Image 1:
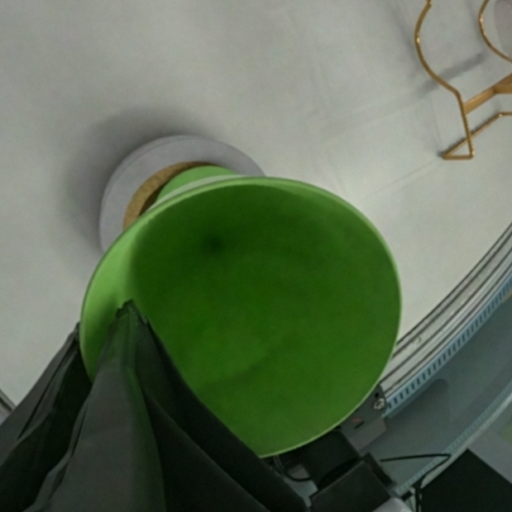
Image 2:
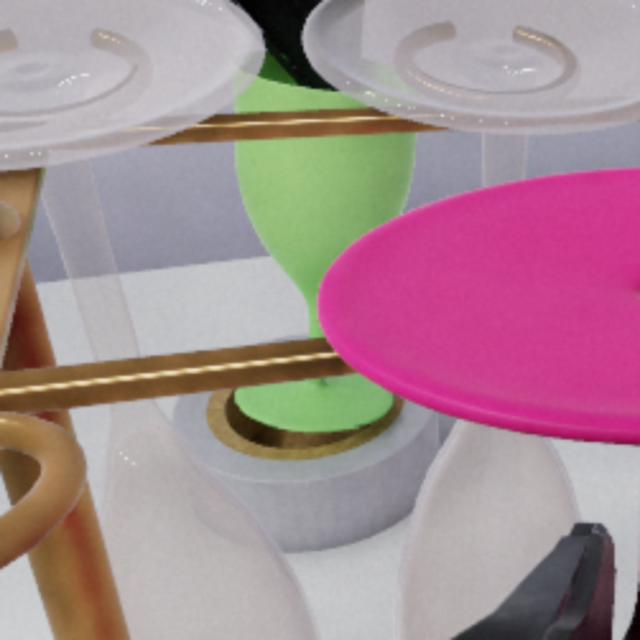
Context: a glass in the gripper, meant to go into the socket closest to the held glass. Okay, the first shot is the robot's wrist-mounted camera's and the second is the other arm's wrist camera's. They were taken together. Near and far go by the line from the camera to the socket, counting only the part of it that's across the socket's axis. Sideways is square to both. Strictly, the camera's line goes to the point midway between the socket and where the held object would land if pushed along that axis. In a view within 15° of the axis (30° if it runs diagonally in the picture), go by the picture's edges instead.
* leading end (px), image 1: [208, 222]
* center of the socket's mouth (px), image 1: [193, 231]
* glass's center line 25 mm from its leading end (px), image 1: [211, 230]
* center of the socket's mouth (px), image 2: [307, 400]
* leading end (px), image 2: [315, 397]
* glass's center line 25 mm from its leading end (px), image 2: [317, 352]
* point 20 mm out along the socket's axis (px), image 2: [303, 368]
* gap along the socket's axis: 9 mm
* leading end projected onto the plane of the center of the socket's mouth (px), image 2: [317, 411]
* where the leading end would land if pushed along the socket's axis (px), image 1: [205, 219]
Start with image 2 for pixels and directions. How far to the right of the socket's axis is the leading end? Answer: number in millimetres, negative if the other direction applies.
4
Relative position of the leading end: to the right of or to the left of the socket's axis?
right
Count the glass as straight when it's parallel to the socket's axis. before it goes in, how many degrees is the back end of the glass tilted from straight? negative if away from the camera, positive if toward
-8°
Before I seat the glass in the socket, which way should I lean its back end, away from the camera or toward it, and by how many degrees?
Toward the camera, by 8 degrees.
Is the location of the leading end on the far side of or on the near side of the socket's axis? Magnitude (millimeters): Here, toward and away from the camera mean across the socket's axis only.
11 mm to the near side
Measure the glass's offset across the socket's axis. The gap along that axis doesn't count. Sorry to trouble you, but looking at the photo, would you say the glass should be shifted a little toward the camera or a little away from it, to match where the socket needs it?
away
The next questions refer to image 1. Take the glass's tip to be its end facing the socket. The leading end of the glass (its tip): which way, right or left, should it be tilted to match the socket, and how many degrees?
Left, 11°
